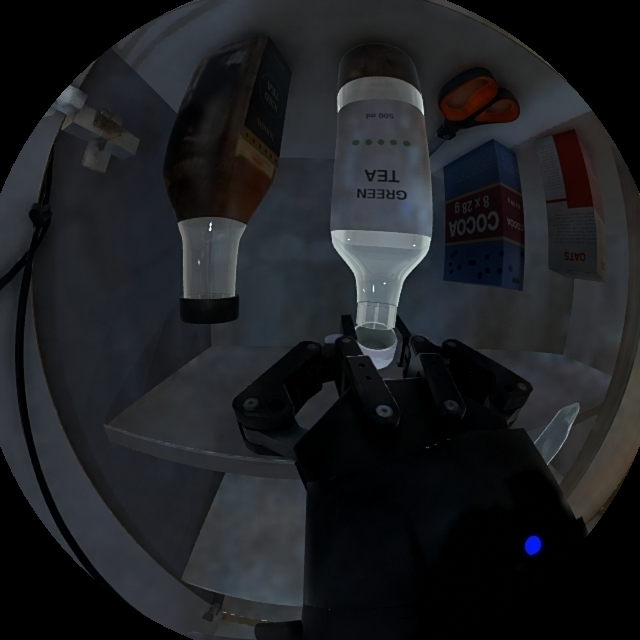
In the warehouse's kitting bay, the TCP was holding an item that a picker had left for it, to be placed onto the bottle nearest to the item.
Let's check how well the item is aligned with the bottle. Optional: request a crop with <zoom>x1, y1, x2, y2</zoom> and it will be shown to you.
<zoom>330, 290, 430, 390</zoom>
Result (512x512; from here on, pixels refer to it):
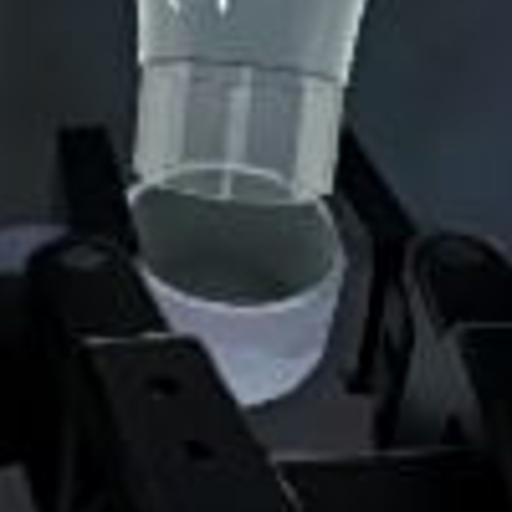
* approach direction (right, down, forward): [0.06, -0.98, -0.19]
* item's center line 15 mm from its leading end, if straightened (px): (216, 344)
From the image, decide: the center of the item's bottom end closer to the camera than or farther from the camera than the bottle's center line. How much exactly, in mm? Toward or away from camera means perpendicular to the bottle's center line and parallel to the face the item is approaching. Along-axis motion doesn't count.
Hard to tell from this view: somewhere between 11.0 mm closer and 4.0 mm farther. I'd look again from closer, or from another side.
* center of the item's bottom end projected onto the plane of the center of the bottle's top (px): (236, 181)
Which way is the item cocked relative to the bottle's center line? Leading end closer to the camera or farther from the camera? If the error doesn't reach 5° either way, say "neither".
closer
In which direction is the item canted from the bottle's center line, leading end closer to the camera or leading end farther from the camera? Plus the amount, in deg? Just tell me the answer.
closer, 25°
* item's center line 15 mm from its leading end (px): (215, 319)
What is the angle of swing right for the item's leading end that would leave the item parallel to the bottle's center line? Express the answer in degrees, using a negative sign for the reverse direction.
-2
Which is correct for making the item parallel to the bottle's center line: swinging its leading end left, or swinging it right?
left
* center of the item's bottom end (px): (230, 232)
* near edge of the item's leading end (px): (218, 312)
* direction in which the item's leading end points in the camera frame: [-0.01, -0.81, -0.58]
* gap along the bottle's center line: 6.5 mm
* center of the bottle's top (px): (232, 181)
